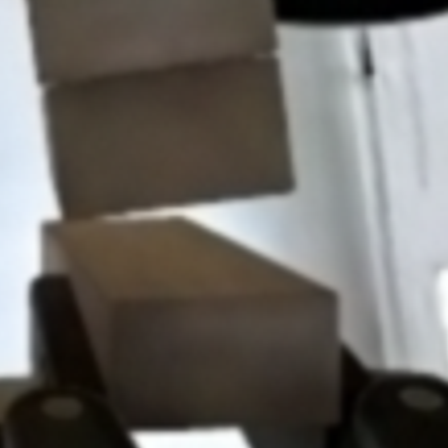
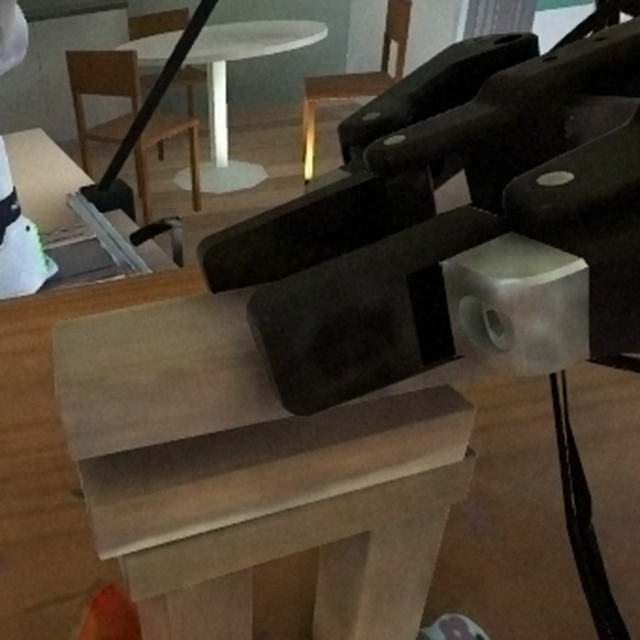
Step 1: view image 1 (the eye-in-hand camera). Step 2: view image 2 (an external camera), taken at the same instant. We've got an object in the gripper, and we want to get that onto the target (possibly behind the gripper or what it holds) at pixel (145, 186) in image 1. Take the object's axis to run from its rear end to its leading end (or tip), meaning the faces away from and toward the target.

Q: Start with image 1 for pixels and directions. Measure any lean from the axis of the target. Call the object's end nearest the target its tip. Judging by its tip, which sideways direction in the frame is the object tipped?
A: Right
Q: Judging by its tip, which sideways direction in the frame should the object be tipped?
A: Left
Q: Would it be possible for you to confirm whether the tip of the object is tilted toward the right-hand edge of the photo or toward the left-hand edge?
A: It is tilted toward the right-hand edge.
